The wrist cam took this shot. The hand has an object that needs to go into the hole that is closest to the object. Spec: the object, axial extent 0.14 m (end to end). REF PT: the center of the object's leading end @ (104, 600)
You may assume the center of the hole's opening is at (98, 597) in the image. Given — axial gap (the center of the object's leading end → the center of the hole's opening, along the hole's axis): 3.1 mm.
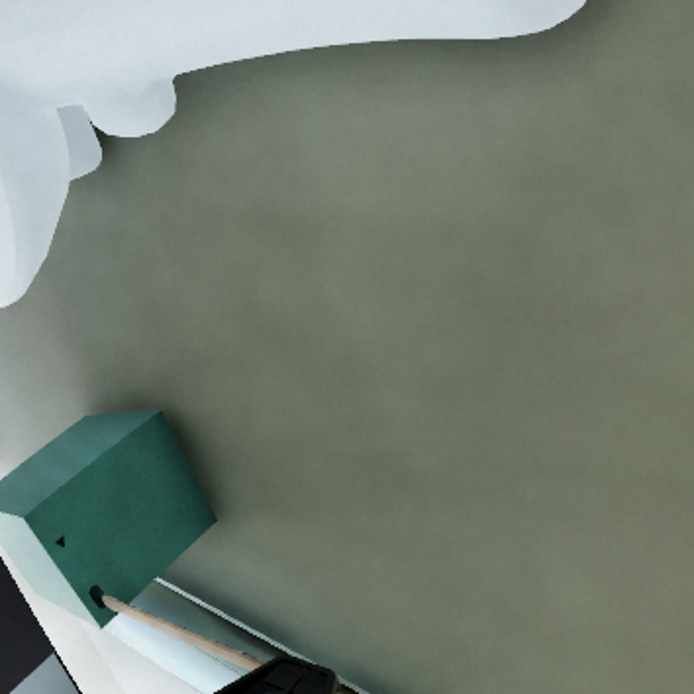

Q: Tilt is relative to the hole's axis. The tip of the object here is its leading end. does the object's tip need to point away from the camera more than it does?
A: yes
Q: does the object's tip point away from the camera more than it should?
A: no
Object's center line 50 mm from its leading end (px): (236, 656)
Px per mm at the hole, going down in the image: 3.4
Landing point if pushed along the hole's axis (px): (98, 597)
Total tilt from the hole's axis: 7.2°
